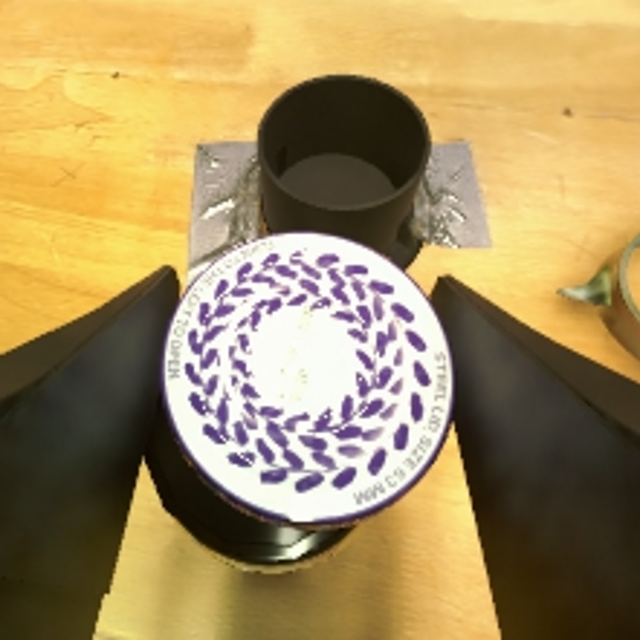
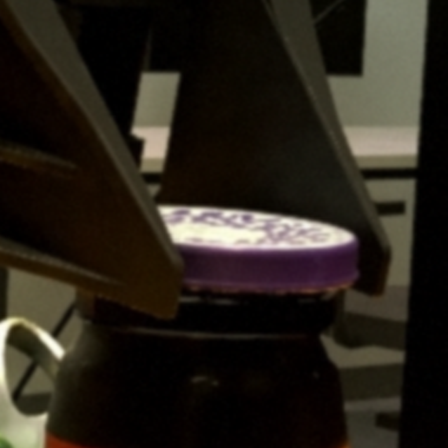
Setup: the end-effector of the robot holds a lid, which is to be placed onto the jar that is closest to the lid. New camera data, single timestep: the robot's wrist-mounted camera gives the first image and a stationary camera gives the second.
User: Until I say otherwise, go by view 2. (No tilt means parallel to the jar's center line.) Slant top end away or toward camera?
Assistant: away
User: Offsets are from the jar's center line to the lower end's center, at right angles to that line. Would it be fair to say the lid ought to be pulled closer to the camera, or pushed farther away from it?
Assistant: pushed
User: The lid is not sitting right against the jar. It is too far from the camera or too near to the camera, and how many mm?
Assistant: Too near to the camera, by 14.0 mm.
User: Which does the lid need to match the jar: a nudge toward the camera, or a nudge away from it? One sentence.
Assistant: It needs a nudge away from the camera.
